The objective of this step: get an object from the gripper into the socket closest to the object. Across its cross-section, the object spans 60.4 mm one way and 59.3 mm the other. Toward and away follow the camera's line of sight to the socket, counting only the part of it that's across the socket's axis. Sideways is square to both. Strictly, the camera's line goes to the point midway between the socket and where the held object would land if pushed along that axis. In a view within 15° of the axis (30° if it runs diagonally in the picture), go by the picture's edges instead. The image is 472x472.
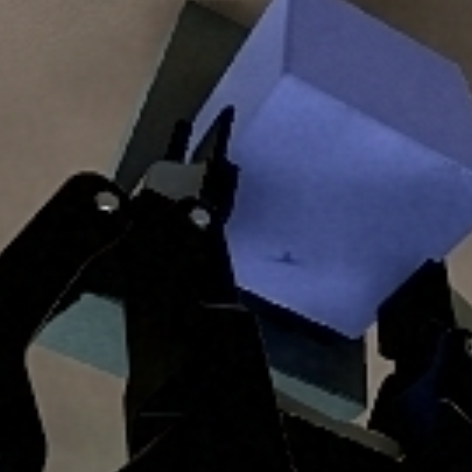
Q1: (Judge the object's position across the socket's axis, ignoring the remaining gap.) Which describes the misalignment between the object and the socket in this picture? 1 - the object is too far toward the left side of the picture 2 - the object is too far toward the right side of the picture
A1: 2
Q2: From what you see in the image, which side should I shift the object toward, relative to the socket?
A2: The left
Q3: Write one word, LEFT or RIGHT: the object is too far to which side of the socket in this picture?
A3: RIGHT
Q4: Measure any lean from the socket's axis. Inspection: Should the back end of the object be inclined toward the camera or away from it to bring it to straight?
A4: The back end should be inclined 4° toward the camera.
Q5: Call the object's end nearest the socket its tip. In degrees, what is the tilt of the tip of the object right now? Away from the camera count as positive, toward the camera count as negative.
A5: -4°
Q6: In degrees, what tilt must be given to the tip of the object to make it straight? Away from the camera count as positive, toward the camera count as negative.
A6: +4°
